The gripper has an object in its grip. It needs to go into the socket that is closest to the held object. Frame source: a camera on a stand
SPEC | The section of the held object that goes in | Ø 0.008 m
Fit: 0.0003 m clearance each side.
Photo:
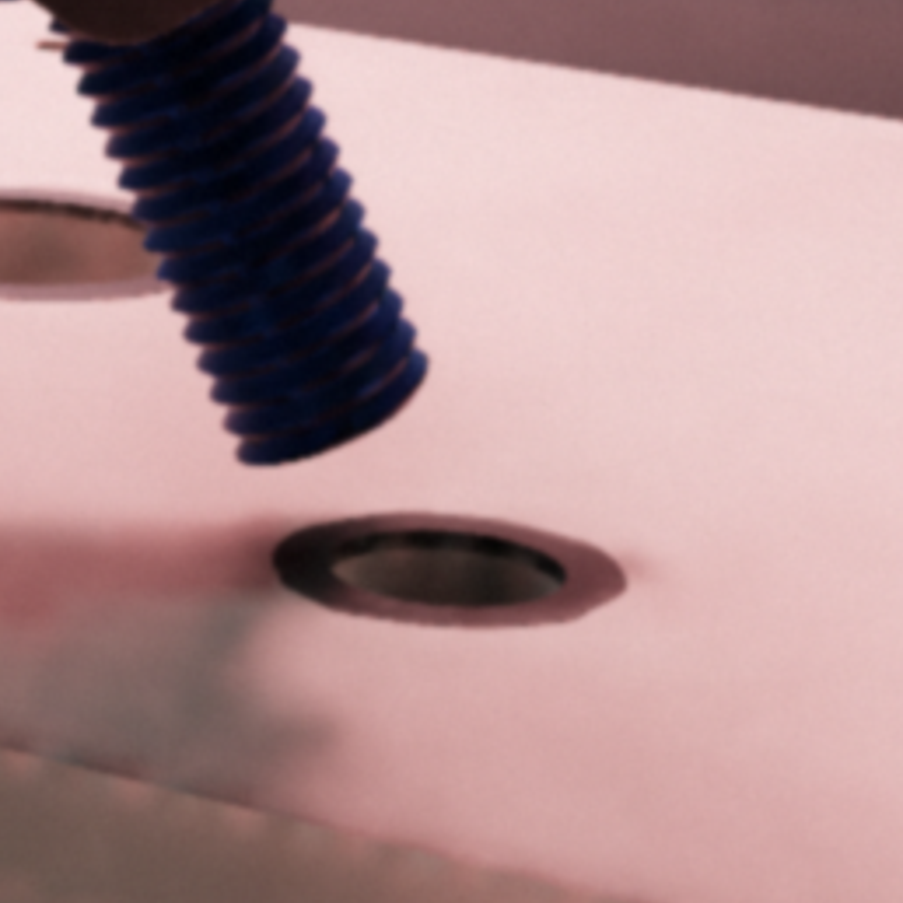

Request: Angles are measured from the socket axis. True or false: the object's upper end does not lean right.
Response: true
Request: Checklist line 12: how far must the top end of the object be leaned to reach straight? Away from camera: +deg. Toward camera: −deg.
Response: 5°
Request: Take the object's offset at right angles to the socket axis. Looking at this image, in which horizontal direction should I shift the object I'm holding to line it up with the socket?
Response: To the right.
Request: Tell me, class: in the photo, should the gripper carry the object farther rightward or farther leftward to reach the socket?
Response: It should carry it farther rightward.
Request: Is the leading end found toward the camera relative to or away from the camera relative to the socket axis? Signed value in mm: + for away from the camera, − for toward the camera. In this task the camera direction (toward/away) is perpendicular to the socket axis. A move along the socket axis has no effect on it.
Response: 3.9
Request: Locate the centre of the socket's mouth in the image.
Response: (447, 567)
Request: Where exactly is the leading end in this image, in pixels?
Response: (334, 414)
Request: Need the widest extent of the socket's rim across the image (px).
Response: 240 px
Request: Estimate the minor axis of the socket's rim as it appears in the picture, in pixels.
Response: 76 px
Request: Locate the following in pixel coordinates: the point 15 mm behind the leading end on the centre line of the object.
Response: (180, 54)
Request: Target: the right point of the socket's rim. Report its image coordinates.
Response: (567, 575)
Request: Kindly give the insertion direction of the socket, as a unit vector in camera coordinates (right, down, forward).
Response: [-0.08, 0.98, 0.20]
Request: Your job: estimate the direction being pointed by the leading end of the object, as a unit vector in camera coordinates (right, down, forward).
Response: [0.36, 0.89, 0.26]
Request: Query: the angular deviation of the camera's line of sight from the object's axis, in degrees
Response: 72°
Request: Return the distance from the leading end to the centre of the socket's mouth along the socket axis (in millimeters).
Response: 4.4 mm
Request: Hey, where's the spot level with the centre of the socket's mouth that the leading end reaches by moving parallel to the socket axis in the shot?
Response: (327, 526)
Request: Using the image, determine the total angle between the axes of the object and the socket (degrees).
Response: 26°
